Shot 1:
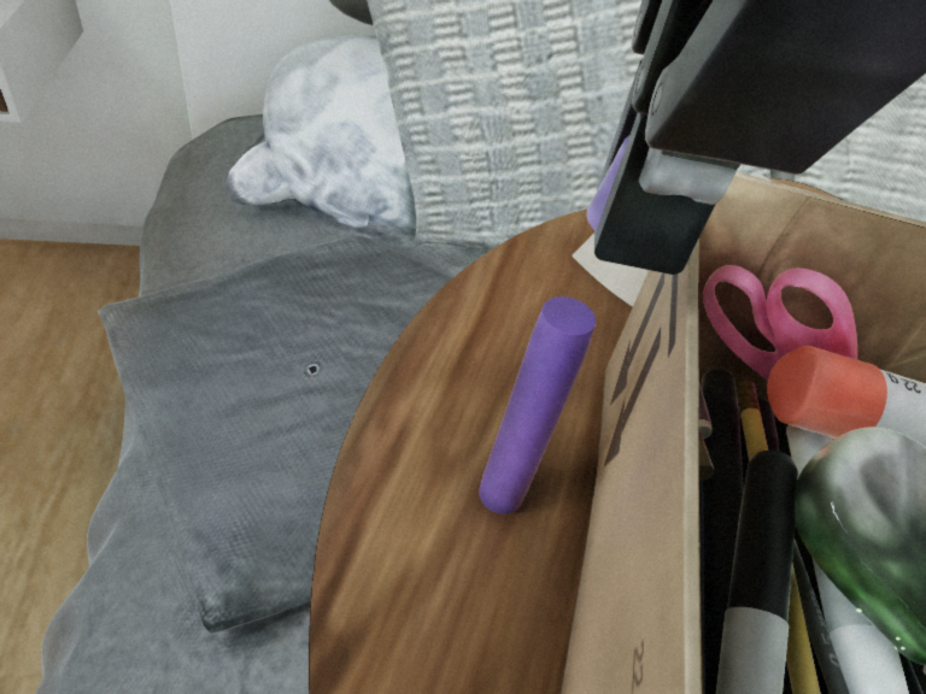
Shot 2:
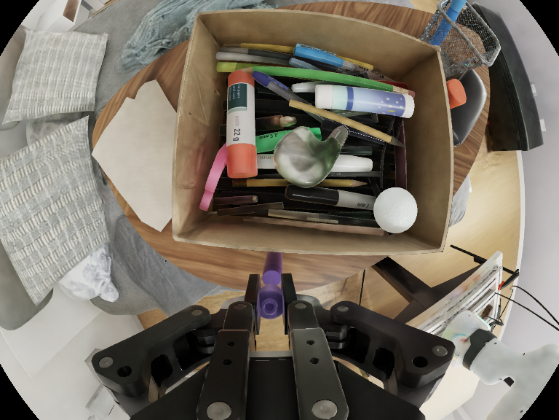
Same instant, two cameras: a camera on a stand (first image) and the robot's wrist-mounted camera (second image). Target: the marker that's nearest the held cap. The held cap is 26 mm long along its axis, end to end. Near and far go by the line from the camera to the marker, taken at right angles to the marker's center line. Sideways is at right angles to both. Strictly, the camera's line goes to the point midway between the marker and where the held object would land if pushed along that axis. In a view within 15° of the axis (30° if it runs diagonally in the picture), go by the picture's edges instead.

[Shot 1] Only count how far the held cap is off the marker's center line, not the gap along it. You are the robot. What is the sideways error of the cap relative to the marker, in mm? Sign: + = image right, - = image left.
+2.4 mm

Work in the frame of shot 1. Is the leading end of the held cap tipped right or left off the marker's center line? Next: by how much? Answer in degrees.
left, 11.3°

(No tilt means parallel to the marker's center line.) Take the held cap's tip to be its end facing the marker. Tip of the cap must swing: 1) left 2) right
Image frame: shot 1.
2

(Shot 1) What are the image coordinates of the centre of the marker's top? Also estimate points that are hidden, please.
[569, 315]

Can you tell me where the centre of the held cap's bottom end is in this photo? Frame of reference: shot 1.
[613, 226]

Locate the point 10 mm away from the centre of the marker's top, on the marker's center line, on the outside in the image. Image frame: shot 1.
[579, 288]

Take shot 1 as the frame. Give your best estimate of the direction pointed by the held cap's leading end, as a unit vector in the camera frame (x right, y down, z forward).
[-0.36, 0.61, 0.70]

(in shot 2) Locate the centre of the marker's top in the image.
[271, 278]

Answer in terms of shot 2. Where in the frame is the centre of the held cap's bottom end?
[270, 294]

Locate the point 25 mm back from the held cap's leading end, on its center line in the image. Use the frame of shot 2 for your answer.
[270, 307]

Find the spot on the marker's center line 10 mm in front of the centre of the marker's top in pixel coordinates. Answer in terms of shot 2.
[271, 284]

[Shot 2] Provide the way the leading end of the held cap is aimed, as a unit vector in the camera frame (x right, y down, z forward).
[-0.02, 0.09, 1.00]

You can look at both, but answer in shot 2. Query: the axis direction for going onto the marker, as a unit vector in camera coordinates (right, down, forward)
[-0.01, -0.11, 0.99]

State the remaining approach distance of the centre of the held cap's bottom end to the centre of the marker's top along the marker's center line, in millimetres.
31.8 mm

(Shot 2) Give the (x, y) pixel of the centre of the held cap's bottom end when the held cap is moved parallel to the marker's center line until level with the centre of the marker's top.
[271, 276]

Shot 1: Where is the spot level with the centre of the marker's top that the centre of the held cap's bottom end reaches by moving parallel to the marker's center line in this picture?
[577, 317]

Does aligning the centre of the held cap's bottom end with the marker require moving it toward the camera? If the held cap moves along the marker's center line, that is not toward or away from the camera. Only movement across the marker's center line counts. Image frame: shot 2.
no

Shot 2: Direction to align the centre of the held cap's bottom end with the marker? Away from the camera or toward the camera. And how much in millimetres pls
away, 2.4 mm
